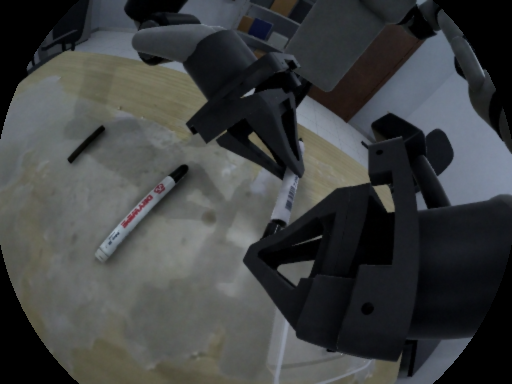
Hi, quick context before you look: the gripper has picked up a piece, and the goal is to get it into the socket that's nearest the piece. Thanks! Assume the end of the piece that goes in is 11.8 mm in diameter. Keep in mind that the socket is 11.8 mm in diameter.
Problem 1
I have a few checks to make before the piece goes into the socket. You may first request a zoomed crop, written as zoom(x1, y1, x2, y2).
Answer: zoom(240, 160, 340, 260)
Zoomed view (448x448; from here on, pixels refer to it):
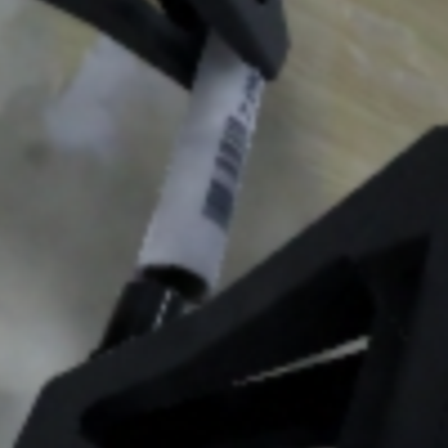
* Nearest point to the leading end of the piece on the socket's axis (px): [169, 300]
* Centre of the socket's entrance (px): [173, 285]
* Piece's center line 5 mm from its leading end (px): [145, 321]
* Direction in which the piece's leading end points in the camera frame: [0.35, -0.76, 0.55]
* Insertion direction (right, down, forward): [0.31, -0.74, 0.60]

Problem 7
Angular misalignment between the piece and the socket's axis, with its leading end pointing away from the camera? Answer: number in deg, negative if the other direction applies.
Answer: -3
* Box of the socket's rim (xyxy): [139, 265, 207, 303]

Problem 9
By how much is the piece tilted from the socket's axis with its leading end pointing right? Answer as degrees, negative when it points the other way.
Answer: 3

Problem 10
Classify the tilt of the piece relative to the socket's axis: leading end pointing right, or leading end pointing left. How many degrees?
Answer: Right, 3°
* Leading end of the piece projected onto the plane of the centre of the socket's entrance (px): [159, 281]
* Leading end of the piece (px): [154, 296]
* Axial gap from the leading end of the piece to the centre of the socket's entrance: 3.0 mm
